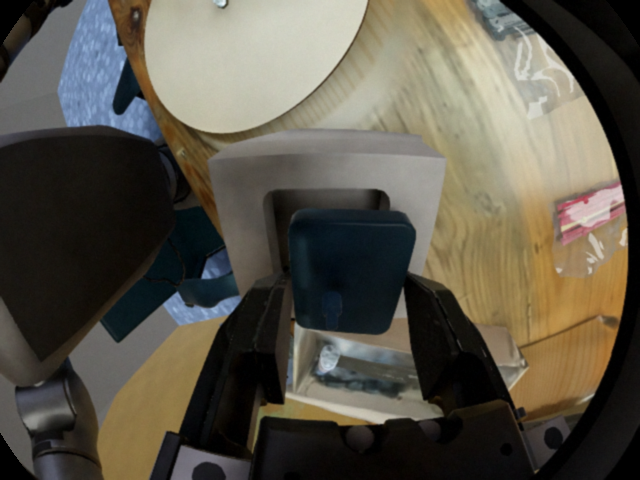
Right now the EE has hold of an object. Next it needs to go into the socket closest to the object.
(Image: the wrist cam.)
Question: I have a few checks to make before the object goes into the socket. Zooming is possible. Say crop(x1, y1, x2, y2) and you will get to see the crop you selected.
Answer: crop(210, 110, 510, 410)
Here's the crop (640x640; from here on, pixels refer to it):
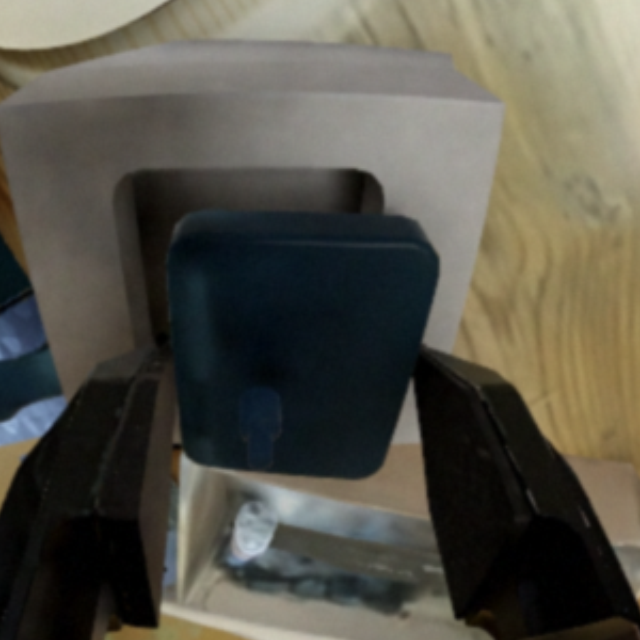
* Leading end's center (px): (293, 347)
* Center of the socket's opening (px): (249, 312)
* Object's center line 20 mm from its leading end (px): (300, 418)
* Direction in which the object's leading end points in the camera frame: [0.03, -0.51, 0.86]
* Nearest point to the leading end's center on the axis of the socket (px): (249, 336)
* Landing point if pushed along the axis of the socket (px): (291, 323)

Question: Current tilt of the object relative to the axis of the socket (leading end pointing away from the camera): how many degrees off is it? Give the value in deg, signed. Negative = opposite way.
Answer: 3

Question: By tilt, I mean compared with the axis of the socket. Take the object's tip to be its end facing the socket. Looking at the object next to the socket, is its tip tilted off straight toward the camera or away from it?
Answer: Its tip is tilted off away from the camera.

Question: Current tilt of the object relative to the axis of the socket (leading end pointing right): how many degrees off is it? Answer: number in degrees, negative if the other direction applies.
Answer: 0

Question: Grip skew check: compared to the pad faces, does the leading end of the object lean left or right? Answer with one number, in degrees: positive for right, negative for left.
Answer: 0

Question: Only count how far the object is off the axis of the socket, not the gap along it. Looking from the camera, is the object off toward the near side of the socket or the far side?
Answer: Far side

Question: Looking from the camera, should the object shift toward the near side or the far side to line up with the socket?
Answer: Near side

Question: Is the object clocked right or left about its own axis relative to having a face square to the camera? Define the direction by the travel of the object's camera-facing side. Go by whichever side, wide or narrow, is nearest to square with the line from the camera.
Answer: Right

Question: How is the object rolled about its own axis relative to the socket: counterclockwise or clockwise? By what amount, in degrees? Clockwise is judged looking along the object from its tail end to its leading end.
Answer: 1 deg clockwise

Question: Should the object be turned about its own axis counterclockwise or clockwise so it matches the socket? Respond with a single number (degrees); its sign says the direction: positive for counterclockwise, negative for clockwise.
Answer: 1

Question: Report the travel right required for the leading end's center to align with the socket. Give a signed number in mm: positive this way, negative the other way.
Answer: -9

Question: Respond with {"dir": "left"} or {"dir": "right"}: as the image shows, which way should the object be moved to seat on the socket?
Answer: {"dir": "left"}
